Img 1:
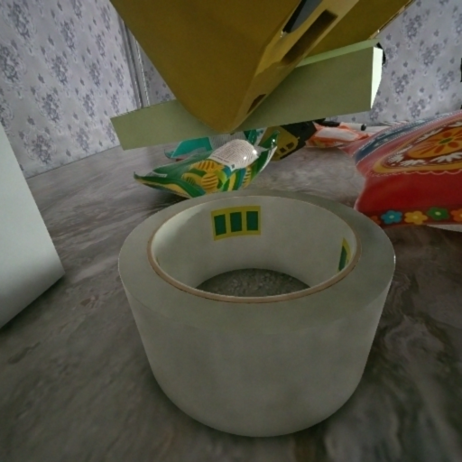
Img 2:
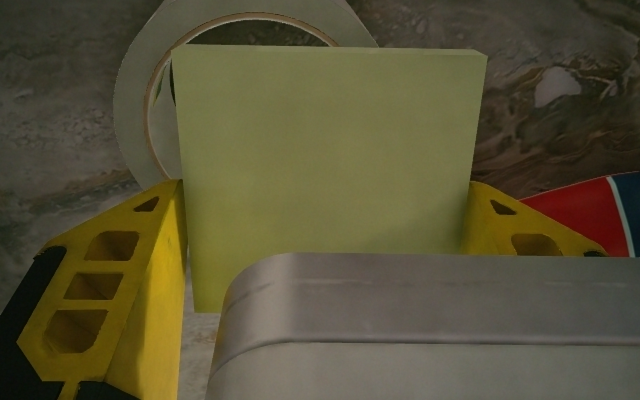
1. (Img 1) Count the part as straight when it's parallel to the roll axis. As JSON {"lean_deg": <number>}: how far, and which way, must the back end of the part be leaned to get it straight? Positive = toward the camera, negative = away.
{"lean_deg": -2}
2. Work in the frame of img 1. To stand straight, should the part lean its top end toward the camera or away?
away
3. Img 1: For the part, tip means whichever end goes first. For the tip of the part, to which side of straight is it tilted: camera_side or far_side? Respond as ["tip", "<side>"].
["tip", "far_side"]
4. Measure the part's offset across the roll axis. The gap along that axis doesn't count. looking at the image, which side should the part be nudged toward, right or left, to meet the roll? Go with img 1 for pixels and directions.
left
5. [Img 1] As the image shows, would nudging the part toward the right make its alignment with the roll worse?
Yes
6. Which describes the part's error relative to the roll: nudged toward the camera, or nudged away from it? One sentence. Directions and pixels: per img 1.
It's nudged away from the camera.
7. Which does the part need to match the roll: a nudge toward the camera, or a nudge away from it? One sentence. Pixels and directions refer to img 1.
It needs a nudge toward the camera.
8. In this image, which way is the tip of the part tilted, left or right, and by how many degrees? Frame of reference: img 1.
Right, 9 degrees
